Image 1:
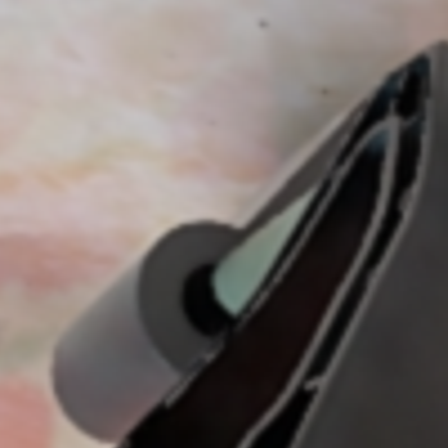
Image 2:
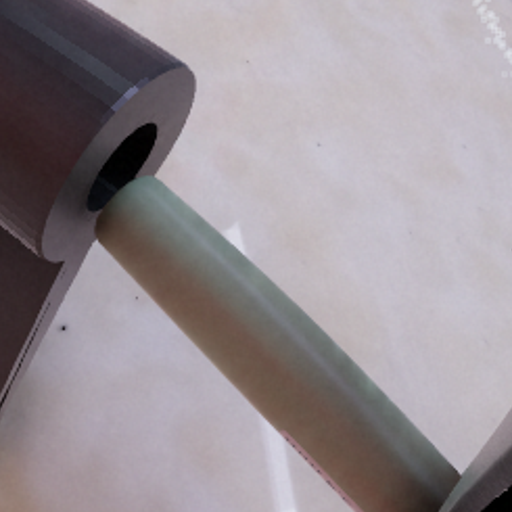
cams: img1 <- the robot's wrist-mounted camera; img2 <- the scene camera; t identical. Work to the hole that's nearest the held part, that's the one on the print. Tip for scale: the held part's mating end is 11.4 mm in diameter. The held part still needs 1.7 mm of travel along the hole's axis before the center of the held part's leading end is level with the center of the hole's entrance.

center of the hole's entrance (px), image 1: (216, 301)
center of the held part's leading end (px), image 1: (237, 288)
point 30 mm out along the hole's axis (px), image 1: (296, 244)
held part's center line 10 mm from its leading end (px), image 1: (267, 268)
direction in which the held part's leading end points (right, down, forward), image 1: [-0.44, 0.50, 0.74]
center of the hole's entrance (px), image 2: (122, 167)
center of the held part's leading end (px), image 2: (118, 201)
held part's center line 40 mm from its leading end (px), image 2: (372, 456)
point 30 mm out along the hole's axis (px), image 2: (338, 337)
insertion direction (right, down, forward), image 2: [-0.75, -0.63, 0.20]
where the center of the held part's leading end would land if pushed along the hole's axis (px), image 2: (107, 192)
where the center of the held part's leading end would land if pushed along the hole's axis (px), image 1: (233, 291)

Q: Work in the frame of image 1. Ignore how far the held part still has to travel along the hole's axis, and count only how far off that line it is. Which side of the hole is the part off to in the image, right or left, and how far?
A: Right, 2.8 mm

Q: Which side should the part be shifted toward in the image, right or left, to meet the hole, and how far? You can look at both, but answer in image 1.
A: Left, 2.8 mm

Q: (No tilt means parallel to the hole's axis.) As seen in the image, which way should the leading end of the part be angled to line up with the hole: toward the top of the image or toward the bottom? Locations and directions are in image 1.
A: top

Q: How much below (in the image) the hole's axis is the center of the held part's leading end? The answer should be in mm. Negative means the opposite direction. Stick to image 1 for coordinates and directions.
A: -1.9

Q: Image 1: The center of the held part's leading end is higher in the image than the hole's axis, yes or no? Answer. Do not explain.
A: yes

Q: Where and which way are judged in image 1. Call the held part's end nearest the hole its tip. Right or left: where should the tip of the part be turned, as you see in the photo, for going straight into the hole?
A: right

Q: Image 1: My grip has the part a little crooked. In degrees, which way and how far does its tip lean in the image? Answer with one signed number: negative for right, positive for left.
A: 6°
